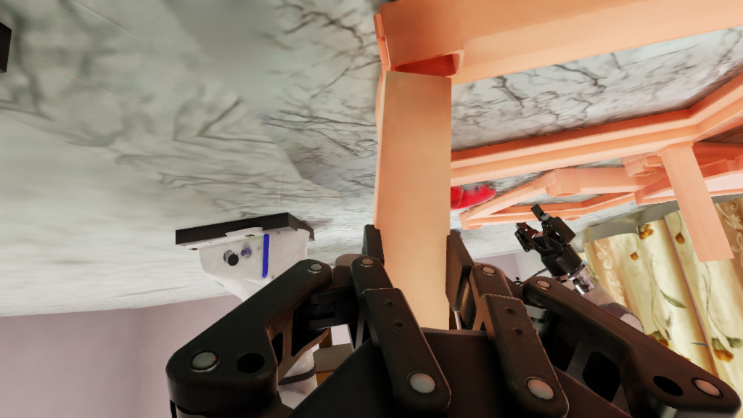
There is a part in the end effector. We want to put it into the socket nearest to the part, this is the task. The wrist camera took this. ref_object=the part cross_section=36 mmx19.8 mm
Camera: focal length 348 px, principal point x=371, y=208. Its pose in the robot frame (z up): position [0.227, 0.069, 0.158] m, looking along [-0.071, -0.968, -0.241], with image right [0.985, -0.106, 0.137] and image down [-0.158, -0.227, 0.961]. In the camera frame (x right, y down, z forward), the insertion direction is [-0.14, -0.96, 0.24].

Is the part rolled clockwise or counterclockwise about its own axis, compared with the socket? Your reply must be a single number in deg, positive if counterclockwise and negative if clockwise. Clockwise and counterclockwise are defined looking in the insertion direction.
-14
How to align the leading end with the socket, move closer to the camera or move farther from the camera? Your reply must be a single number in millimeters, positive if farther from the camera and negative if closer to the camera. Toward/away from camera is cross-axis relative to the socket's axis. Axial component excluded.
3.9
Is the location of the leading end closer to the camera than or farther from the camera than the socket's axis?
Closer
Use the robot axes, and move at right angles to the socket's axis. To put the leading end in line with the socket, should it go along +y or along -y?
-y
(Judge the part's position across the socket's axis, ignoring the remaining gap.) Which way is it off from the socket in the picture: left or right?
Left
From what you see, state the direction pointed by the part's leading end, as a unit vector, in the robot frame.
[0.20, -0.03, -0.98]
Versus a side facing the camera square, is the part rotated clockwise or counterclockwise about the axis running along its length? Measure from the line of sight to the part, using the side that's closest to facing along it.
Clockwise
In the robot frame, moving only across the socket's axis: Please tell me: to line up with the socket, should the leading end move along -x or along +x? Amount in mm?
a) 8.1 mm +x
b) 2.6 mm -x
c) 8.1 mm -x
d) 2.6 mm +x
a
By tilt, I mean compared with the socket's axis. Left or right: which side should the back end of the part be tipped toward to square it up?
Right
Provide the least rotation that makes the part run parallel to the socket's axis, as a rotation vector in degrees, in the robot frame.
[2, 12, 0]
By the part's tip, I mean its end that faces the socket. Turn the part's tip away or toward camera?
toward
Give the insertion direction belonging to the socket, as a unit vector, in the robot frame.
[0.00, 0.00, -1.00]
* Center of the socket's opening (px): x=426, y=70
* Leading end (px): x=415, y=85
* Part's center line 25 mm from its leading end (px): x=413, y=125
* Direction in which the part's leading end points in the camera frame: [0.07, -0.96, 0.25]
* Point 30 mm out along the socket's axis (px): x=436, y=118
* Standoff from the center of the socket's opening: 9.6 mm
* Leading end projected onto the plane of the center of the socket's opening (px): x=412, y=70
